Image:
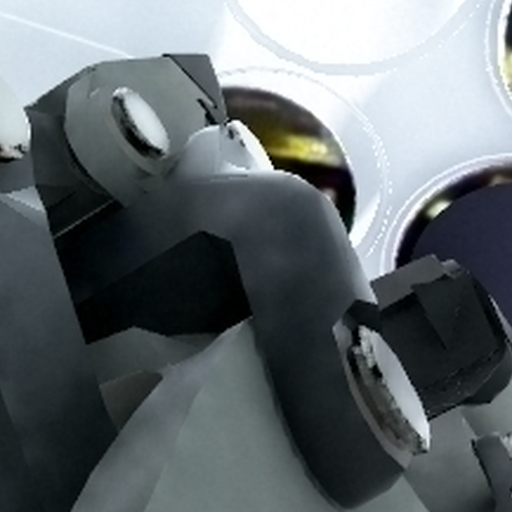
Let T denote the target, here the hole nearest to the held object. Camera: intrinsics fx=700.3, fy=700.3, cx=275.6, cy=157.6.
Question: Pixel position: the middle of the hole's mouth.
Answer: (261, 192)
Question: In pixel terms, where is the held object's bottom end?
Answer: (233, 199)
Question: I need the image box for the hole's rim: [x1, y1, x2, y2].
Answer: [136, 70, 385, 298]
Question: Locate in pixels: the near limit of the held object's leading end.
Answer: (255, 83)
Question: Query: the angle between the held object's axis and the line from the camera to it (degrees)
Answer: 25 deg
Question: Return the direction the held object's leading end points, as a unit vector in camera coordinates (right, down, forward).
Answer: [-0.01, -0.37, 0.93]
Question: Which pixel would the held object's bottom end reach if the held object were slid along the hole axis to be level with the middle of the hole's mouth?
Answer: (236, 186)
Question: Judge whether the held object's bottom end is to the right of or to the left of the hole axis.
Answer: Left
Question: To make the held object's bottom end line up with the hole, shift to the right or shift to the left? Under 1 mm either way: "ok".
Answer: Right
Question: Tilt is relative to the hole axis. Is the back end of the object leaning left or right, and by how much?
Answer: Right, 3°
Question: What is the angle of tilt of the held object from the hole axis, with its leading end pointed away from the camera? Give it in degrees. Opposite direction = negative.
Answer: +1
